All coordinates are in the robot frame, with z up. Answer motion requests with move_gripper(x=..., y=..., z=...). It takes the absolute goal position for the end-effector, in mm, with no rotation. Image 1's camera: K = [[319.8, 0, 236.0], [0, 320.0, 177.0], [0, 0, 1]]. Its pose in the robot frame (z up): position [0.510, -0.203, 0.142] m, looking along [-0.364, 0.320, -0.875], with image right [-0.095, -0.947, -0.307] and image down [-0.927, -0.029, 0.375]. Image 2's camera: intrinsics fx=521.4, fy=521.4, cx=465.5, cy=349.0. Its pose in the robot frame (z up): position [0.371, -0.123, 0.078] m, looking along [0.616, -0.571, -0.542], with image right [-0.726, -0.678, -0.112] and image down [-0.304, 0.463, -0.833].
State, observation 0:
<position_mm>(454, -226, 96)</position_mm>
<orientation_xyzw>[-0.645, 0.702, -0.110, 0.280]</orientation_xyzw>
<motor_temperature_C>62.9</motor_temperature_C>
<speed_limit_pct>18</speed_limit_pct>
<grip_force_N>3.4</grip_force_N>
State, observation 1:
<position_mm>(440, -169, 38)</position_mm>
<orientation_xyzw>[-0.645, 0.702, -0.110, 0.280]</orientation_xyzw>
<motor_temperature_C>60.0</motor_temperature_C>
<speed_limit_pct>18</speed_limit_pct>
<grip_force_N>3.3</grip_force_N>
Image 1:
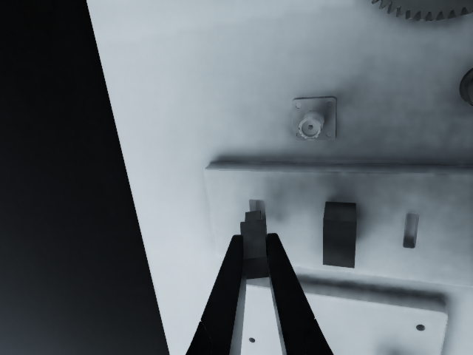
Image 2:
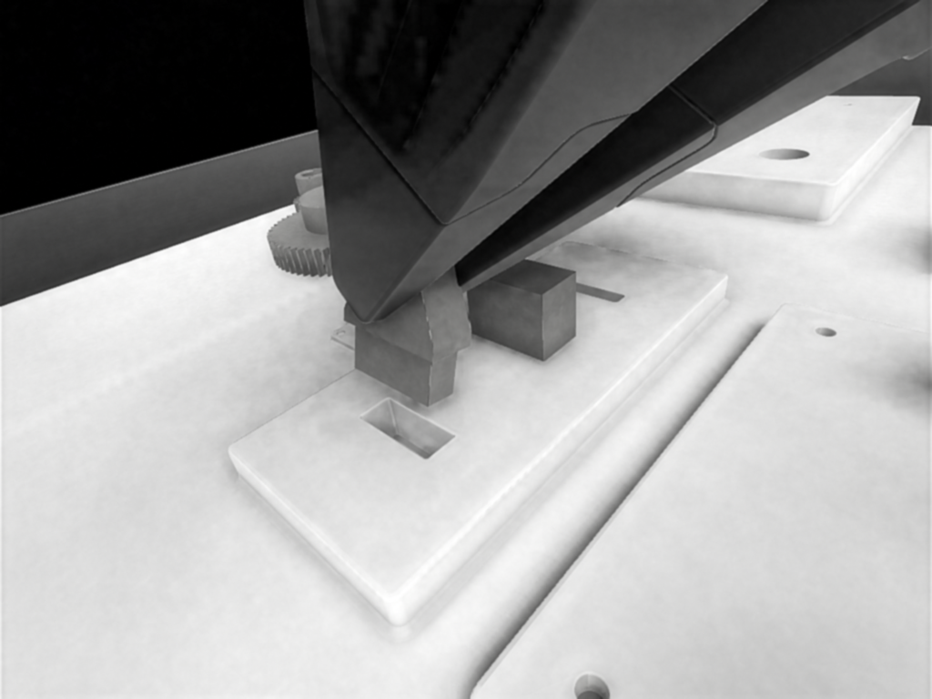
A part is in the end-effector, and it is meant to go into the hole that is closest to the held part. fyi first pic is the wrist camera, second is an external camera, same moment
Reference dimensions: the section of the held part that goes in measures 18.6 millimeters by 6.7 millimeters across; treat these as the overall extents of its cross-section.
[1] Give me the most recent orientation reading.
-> [-0.645, 0.702, -0.110, 0.280]
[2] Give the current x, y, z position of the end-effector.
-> (440, -169, 38)
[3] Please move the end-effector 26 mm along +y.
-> move_gripper(x=440, y=-143, z=38)
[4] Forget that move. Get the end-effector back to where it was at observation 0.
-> move_gripper(x=454, y=-226, z=96)
